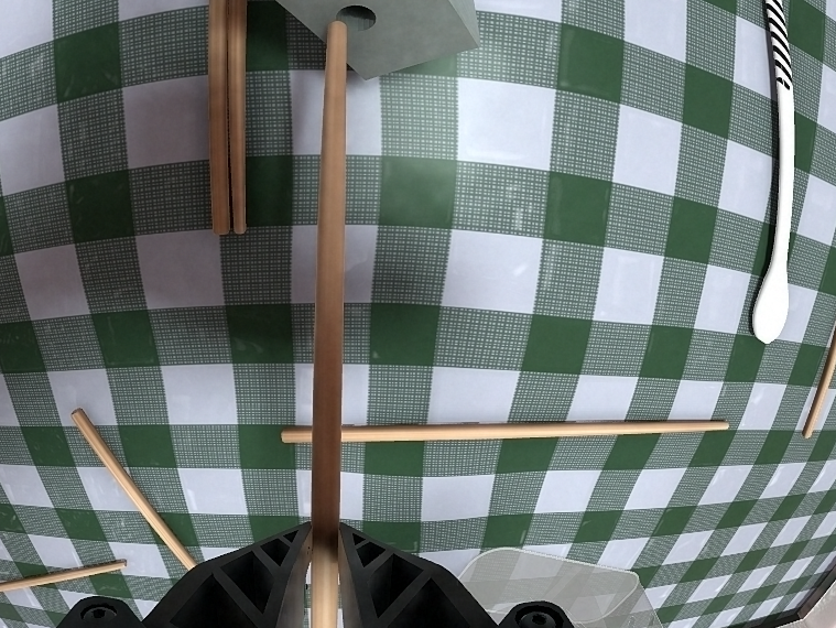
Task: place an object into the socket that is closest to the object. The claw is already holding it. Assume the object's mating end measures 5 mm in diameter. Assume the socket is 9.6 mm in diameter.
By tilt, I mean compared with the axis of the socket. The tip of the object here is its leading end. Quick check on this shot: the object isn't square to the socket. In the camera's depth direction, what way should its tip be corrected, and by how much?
Away from the camera, 9°
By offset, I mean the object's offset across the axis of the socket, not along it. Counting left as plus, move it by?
-4 mm
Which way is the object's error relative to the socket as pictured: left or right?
Left
